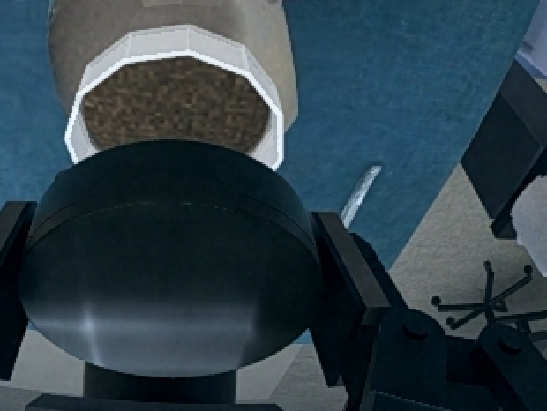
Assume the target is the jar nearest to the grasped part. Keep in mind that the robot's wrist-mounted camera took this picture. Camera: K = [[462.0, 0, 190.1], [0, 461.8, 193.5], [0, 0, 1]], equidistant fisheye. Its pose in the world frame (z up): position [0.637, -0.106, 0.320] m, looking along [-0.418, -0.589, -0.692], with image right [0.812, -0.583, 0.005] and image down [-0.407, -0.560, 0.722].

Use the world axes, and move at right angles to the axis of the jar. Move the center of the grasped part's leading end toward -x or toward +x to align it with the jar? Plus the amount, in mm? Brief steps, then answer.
Move to the right ≈ 0.2 mm, along [0.78, -0.62, 0.00]
Move away from the viewer ≈ -7.9 mm, along [-0.62, -0.78, 0.00]
x: 0.2 × 0.78 + -7.9 × -0.62 = 5.1 mm
Answer: 5.1 mm +x
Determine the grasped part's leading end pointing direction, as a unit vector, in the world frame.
[-0.05, -0.05, -1.00]
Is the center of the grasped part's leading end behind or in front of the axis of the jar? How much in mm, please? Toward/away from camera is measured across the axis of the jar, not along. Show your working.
Leading end at (171, 252), jar at (174, 148)
Gap along the axis ≈ 27.7 mm
Pushed straight on, it lands at (173, 170)
Its miss has a component of 22.0 px away from the viewer
Scale that way ≈ 2.78 px/mm
Offset = 22.0 / 2.78 = 7.9 mm
Answer: 7.9 mm behind
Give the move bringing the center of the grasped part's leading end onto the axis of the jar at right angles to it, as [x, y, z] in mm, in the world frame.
[5.0, 6.1, 0.0]
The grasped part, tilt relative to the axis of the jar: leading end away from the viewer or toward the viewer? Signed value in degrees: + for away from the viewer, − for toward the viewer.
+4
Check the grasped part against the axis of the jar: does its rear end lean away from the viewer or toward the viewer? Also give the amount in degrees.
4° toward
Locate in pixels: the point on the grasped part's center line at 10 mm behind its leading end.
(170, 287)
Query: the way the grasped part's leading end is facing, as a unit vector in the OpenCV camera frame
[-0.02, -0.67, 0.74]
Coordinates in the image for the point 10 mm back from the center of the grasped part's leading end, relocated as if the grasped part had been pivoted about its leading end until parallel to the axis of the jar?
(170, 289)
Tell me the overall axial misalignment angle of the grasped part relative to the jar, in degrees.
4
